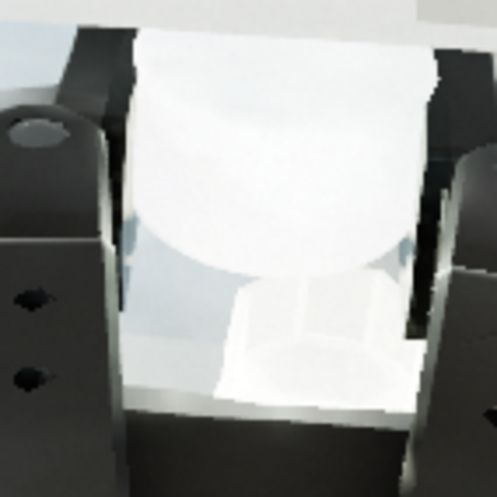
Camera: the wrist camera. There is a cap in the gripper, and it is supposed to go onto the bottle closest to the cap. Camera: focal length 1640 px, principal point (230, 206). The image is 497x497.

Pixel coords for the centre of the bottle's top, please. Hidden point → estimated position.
(331, 333)

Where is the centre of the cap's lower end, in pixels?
(272, 187)

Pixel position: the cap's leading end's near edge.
(258, 277)

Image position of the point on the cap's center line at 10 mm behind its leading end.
(280, 106)

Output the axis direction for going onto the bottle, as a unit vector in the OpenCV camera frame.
[-0.06, 0.74, 0.67]

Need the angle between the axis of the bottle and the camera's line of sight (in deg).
44

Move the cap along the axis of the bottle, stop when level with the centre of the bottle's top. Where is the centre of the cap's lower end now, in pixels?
(256, 343)

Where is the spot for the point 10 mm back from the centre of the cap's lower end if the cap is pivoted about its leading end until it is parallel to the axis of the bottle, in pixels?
(280, 112)

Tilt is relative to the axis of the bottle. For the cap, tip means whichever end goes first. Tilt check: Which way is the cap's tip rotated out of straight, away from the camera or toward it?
The tip is rotated 6° toward the camera.

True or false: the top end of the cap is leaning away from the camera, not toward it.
True

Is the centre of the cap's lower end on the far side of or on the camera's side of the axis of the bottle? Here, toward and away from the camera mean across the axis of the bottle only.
camera's side

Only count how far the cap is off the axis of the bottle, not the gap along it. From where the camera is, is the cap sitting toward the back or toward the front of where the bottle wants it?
front

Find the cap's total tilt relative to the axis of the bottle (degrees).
6
